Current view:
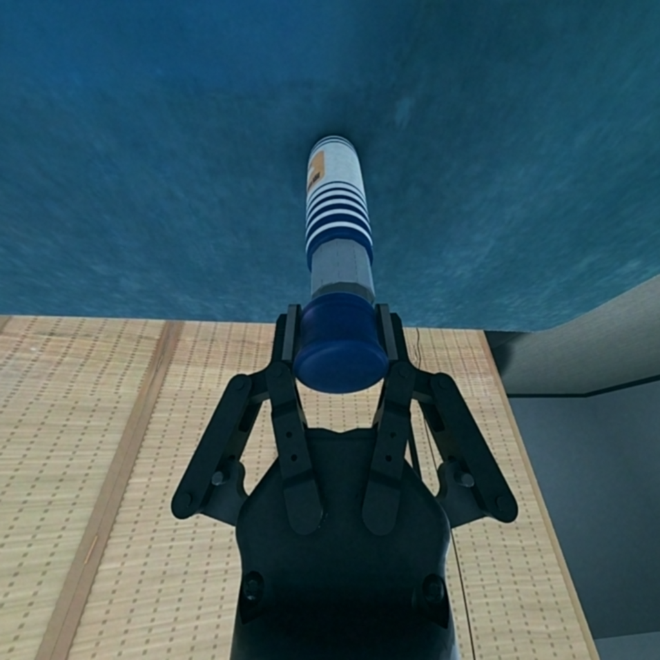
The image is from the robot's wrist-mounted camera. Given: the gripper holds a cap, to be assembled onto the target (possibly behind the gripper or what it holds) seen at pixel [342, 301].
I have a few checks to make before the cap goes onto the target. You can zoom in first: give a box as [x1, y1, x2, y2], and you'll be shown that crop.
[250, 260, 400, 410]
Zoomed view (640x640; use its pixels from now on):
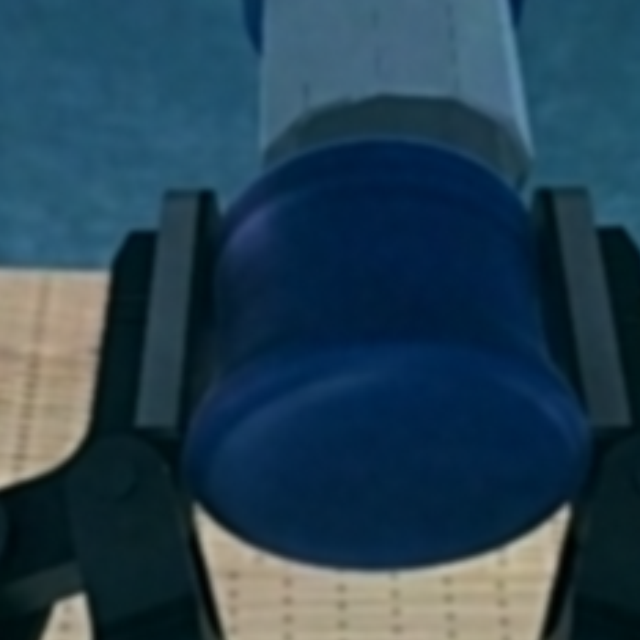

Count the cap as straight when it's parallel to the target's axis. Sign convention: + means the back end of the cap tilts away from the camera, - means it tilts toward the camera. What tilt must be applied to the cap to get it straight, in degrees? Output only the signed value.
+11

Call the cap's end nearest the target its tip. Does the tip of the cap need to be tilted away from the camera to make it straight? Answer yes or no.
no

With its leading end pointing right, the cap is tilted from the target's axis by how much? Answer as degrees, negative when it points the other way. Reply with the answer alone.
-1

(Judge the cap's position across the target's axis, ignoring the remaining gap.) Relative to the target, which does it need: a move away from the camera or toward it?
toward

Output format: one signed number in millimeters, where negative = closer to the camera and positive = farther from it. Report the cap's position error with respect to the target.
4.1

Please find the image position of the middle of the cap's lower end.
(374, 262)

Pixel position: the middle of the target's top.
(394, 179)

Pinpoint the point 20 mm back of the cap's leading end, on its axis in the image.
(381, 371)

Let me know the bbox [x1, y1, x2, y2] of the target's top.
[260, 87, 532, 252]

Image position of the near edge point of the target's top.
(390, 86)

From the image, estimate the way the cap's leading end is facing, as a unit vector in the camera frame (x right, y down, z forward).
[-0.02, -0.75, 0.66]

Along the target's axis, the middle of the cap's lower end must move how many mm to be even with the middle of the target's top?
11.6 mm

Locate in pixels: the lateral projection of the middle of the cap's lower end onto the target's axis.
(399, 245)

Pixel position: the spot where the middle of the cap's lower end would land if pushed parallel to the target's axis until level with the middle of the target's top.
(370, 197)
